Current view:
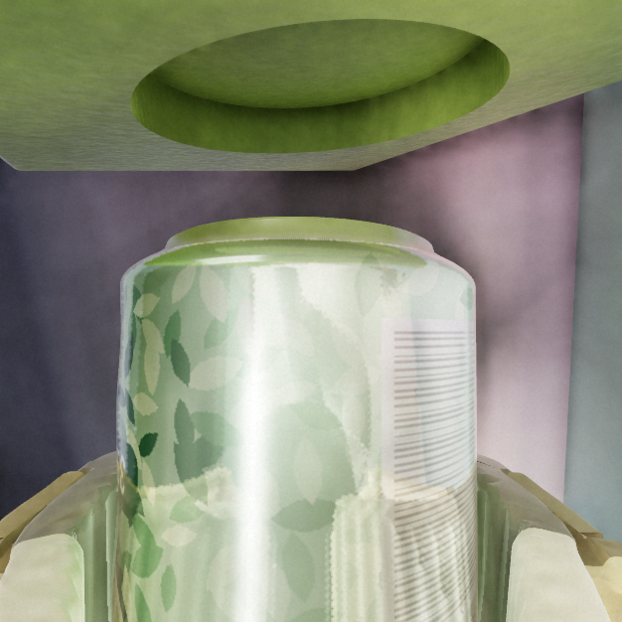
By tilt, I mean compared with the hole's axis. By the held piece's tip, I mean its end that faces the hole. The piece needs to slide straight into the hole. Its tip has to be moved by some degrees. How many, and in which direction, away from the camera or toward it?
14 degrees, toward the camera.
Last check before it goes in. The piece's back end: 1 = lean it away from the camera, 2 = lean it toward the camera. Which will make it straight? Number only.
1
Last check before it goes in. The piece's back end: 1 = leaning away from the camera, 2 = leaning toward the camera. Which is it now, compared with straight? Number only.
2
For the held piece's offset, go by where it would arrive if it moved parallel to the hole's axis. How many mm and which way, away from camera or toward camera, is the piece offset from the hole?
3 mm toward the camera.
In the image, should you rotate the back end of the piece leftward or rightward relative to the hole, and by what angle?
Rightward, 5°
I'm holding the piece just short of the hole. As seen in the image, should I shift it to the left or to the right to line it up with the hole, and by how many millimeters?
To the right, 6 mm
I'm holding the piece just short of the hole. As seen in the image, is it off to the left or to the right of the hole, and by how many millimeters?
To the left, 6 mm
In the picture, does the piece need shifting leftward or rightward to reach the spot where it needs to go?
It needs shifting rightward.
